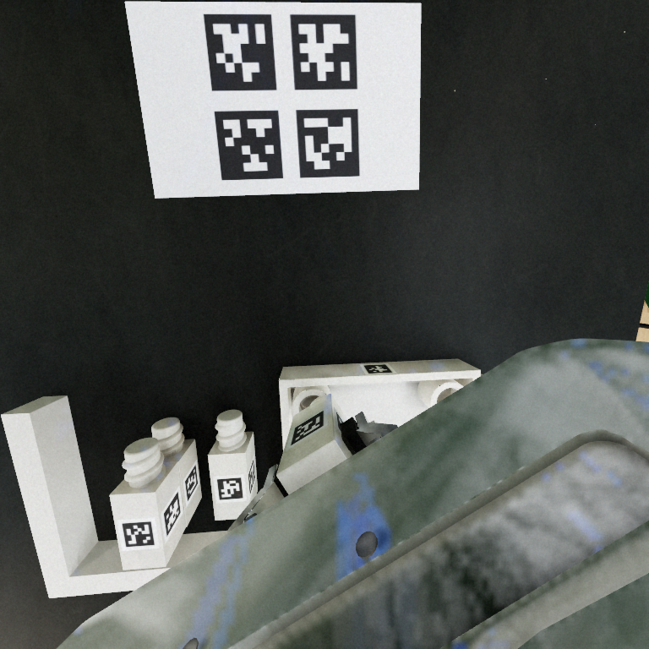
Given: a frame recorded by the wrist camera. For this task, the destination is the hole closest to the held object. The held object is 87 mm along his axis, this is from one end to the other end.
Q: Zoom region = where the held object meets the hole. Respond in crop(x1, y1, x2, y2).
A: crop(240, 360, 380, 500)
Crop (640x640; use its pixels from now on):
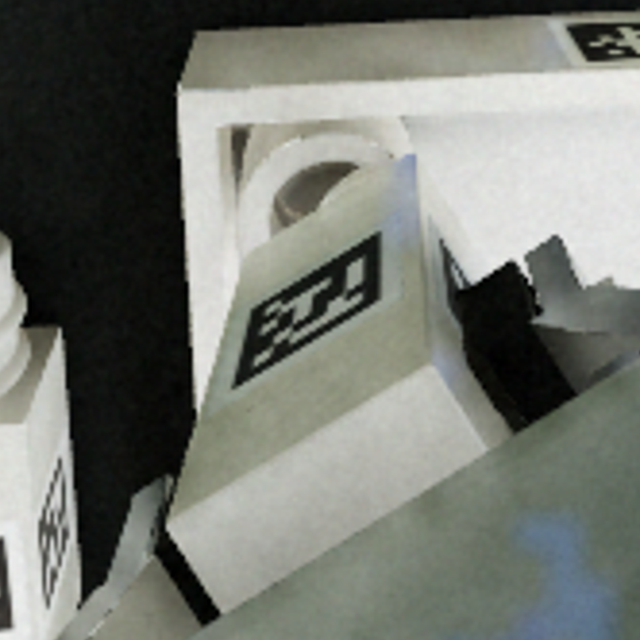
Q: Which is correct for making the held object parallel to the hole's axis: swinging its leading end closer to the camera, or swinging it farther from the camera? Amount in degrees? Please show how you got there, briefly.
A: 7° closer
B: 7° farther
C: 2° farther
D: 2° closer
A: If it were straight, the held object would be seen about 28° from end-on
It's seen about 21° from end-on
Its back end leans 28 - 21 = 7° closer to the camera, so its leading end points farther from the camera
Answer: A
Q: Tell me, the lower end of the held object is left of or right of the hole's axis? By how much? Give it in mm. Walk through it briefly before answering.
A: Leading end at (382, 219), hole at (336, 223)
Gap along the axis ≈ 2.7 mm
Pushed straight in, it lands at (381, 212)
Its miss has a component of 45.0 px right
Scale that way ≈ 5.76 px/mm
Offset = 45.0 / 5.76 = 7.8 mm
Answer: 7.8 mm right
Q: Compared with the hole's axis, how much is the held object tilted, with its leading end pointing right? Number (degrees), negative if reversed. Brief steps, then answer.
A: Leading end at (382, 219)
50 mm back along its center line: (381, 370)
If it were straight, that would be at (404, 413)
The difference has a component of 20.1 px left
At about 7.84 px/mm, that's 20.1 / 7.84 = 2.6 mm
Its back end leans asin(2.6 / 50) = 3° that way, so its leading end points right
Answer: 3
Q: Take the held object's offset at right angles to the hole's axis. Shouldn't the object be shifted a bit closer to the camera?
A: No
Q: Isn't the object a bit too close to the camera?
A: Yes
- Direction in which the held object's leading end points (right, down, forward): [0.00, -0.05, 1.00]
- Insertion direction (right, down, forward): [-0.06, -0.16, 0.98]
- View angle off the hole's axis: 28°
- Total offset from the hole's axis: 7.9 mm
